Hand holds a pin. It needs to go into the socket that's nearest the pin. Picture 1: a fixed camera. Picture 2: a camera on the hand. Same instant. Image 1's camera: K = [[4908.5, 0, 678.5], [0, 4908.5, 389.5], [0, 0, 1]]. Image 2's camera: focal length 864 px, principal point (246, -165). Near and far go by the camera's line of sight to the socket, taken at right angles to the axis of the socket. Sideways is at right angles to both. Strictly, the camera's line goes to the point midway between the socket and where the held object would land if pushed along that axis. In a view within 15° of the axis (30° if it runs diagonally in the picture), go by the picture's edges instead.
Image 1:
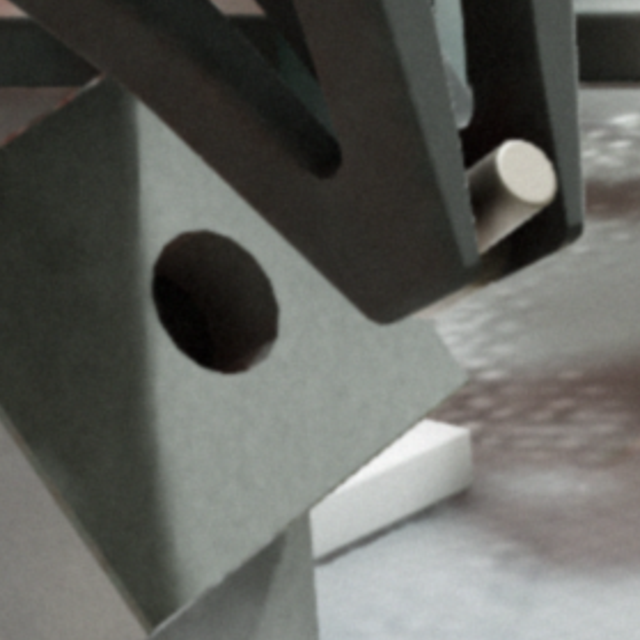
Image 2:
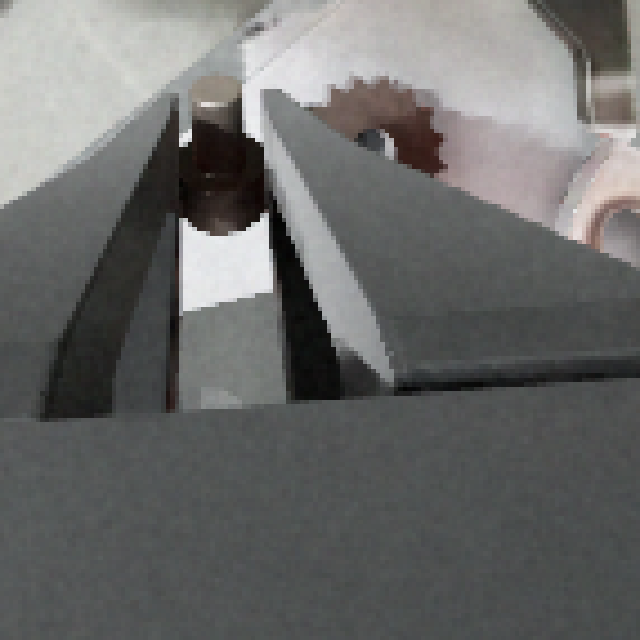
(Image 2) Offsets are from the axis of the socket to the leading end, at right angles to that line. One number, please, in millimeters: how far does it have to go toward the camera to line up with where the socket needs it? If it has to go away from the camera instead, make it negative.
+7 mm
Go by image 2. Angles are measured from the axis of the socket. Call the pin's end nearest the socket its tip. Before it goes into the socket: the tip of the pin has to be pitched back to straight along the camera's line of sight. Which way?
Toward the lens
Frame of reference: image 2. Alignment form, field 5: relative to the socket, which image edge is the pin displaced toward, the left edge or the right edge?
Right edge
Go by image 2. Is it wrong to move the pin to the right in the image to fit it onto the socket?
Yes
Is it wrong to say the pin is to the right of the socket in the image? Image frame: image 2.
No
